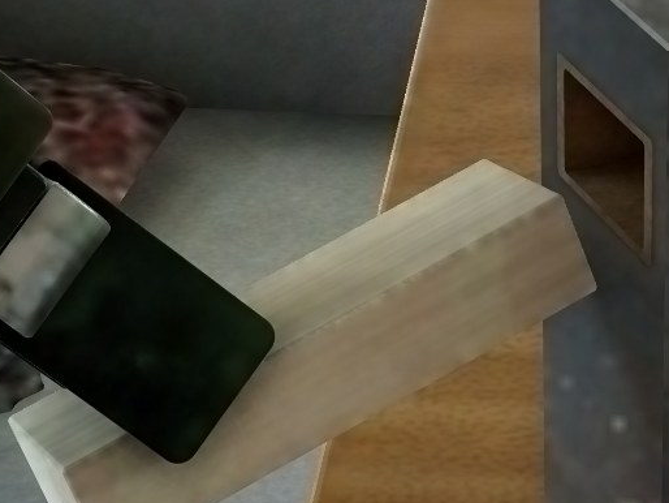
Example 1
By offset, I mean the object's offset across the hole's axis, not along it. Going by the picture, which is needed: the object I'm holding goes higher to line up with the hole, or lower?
higher
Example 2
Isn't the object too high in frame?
No
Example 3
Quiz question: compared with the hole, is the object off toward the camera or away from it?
Away from it
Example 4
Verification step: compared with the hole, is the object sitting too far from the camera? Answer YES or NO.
YES
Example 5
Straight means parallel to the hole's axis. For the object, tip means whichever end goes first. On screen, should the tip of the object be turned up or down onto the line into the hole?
down
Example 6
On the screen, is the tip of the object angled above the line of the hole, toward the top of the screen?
Yes
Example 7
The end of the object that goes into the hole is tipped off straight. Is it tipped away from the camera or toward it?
toward
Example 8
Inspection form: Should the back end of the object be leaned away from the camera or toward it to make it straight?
The back end should be leaned 2° toward the camera.
